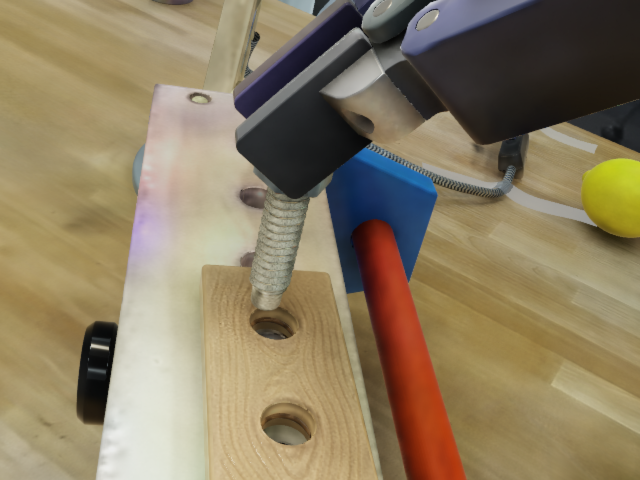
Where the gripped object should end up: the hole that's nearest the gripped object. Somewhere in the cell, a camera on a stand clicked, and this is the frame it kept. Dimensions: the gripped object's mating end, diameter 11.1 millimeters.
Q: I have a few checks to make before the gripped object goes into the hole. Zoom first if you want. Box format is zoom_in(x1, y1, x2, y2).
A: zoom_in(140, 160, 360, 380)
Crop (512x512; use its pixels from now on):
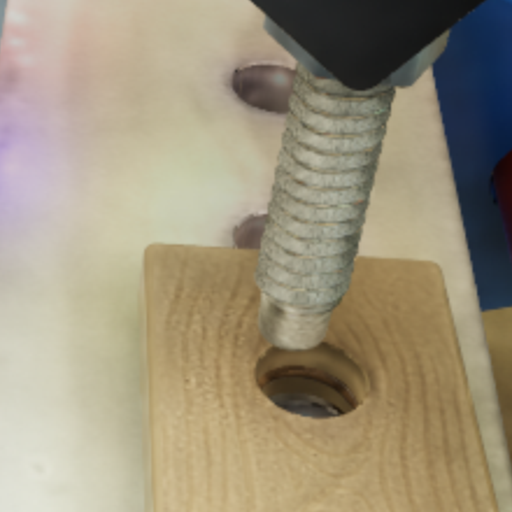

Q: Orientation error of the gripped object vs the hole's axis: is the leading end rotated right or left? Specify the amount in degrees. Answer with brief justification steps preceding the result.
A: Leading end at (290, 331)
30 mm back along its center line: (334, 127)
If it were straight, that would be at (331, 129)
The difference has a component of 2.9 px right
At about 8.91 px/mm, that's 2.9 / 8.91 = 0.3 mm
Its tail end leans asin(0.3 / 30) = 1° that way, so its leading end points left
Final answer: 1 degree left

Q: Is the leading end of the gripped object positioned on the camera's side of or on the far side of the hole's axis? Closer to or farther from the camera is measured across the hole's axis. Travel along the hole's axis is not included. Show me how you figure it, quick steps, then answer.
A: Leading end at (290, 331), hole at (312, 377)
Gap along the axis ≈ 4.4 mm
Pushed straight in, it lands at (285, 358)
Its miss has a component of 14.0 px away from the camera
Scale that way ≈ 5.4 px/mm
Offset = 14.0 / 5.4 = 2.6 mm
Final answer: far side

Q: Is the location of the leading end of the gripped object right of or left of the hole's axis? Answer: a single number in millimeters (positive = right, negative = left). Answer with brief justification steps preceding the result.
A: Leading end at (290, 331), hole at (312, 377)
Gap along the axis ≈ 4.4 mm
Pushed straight in, it lands at (285, 358)
Its miss has a component of 30.4 px left
Scale that way ≈ 8.18 px/mm
Offset = 30.4 / 8.18 = 3.7 mm
Final answer: -3.7
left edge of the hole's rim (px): (257, 366)
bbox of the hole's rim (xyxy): [257, 341, 367, 416]
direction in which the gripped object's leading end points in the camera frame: [-0.20, 0.81, 0.55]
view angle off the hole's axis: 49 degrees
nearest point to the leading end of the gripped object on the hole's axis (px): (318, 351)
